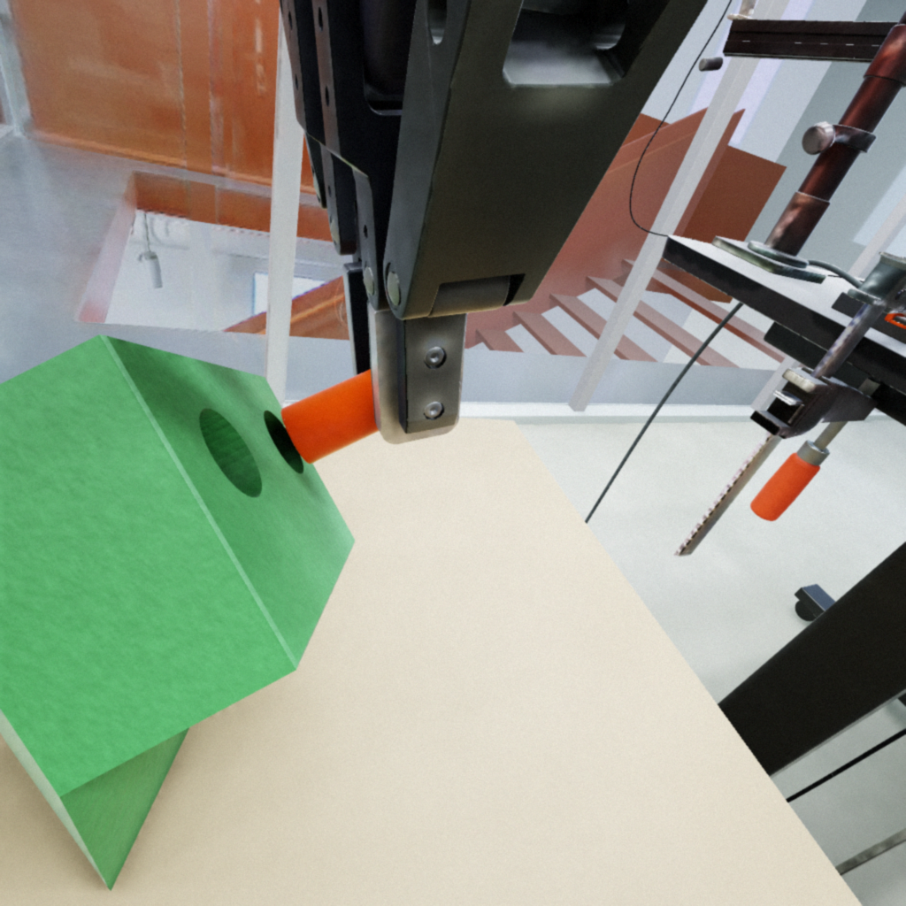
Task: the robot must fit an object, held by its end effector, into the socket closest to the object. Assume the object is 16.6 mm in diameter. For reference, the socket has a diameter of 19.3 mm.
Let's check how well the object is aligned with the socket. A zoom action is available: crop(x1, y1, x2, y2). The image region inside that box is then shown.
crop(200, 360, 390, 550)
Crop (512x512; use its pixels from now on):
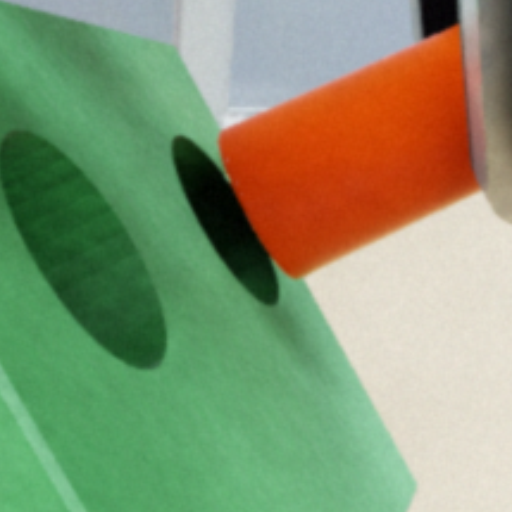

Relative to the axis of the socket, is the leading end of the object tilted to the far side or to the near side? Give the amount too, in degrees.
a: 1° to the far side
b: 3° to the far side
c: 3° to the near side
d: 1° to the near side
c

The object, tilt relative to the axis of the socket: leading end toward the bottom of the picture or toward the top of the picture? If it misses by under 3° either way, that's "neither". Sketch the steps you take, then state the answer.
Leading end at (256, 207)
20 mm back along its center line: (438, 122)
If it were straight, that would be at (434, 115)
The difference has a component of 8.4 px toward the bottom of the picture
At about 10.0 px/mm, that's 8.4 / 10.0 = 0.8 mm
Its rear end leans asin(0.8 / 20) = 2° that way, so its leading end points toward the top of the picture
Answer: neither

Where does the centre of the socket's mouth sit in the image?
(227, 221)

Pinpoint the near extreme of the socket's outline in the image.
(204, 233)

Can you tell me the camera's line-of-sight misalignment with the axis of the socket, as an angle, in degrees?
76

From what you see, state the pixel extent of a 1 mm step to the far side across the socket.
2.5

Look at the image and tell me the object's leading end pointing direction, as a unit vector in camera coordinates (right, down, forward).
[-0.90, 0.43, -0.10]

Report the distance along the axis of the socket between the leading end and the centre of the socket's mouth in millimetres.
3.2 mm

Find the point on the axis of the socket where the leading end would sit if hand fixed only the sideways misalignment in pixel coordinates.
(256, 206)

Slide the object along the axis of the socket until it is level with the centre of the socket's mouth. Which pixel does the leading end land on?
(228, 221)
